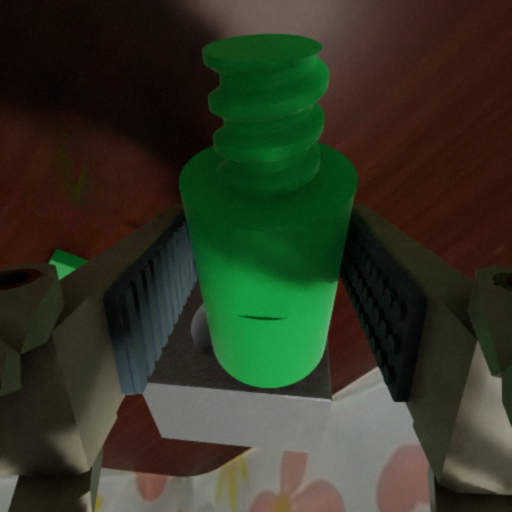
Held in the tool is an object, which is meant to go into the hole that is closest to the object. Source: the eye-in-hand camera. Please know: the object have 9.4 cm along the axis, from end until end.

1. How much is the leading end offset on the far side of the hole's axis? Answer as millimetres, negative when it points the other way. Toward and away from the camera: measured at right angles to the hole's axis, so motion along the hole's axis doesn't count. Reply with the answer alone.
-34
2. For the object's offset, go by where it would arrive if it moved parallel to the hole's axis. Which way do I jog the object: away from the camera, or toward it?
away
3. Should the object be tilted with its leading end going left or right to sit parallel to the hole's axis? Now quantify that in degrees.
left, 1 degree
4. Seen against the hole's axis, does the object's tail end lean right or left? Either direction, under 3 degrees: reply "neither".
neither
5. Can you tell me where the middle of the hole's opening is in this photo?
(237, 323)
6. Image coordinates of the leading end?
(268, 333)
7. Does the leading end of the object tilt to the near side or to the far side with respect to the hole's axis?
far side
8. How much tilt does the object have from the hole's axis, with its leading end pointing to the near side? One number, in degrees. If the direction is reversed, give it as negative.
-3
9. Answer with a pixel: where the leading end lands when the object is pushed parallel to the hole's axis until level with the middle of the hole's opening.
(267, 382)
